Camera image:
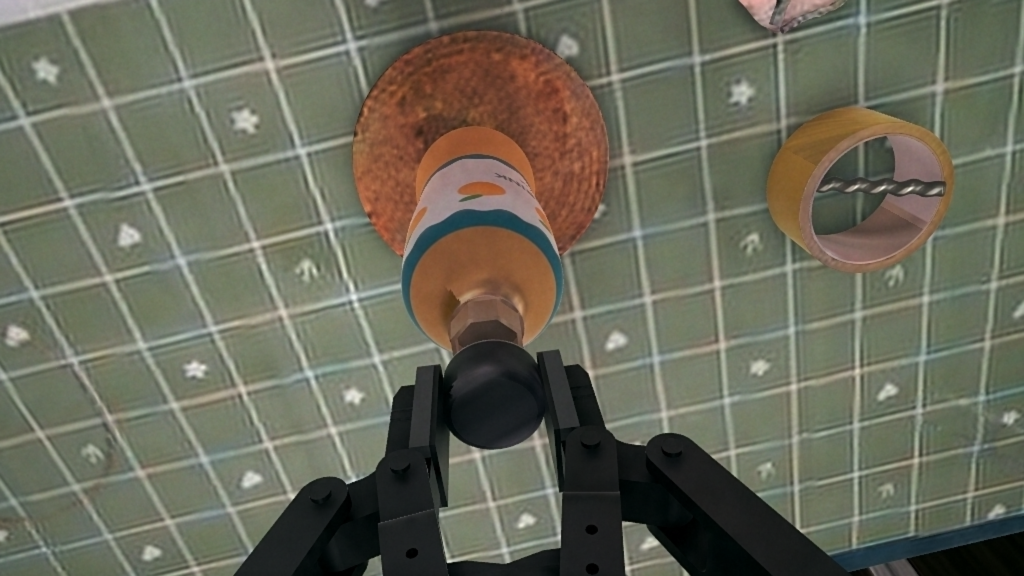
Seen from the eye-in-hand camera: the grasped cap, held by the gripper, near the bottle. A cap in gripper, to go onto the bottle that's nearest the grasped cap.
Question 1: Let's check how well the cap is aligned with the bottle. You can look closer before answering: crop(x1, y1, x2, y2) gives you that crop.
crop(370, 260, 560, 450)
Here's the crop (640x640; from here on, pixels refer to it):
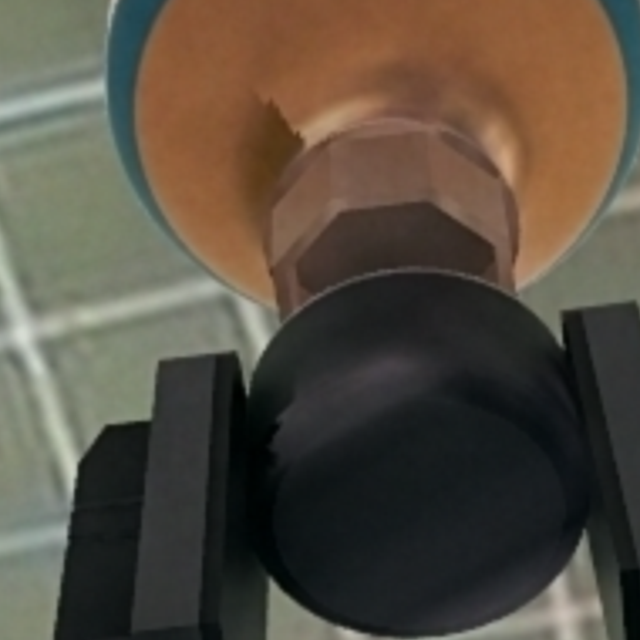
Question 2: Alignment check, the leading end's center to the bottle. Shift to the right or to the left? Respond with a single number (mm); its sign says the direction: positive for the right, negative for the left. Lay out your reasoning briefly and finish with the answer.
Leading end at (410, 393), bottle at (397, 297)
Gap along the axis ≈ 12.4 mm
Pushed straight on, it lands at (404, 323)
Its miss has a component of 5.0 px to the right
Scale that way ≈ 10.37 px/mm
Offset = 5.0 / 10.37 = 0.5 mm
So: -0.5
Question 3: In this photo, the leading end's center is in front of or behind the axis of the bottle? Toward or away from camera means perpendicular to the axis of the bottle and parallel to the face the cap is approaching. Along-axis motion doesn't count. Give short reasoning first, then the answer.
Leading end at (410, 393), bottle at (397, 297)
Gap along the axis ≈ 12.4 mm
Pushed straight on, it lands at (404, 323)
Its miss has a component of 27.1 px away from the viewer
Scale that way ≈ 8.93 px/mm
Offset = 27.1 / 8.93 = 3.0 mm
So: Behind
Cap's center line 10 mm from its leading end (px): (415, 462)
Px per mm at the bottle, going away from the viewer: 9.0
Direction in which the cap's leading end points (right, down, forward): [-0.07, -0.49, 0.87]
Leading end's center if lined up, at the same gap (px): (403, 366)
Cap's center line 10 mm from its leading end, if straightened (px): (415, 456)
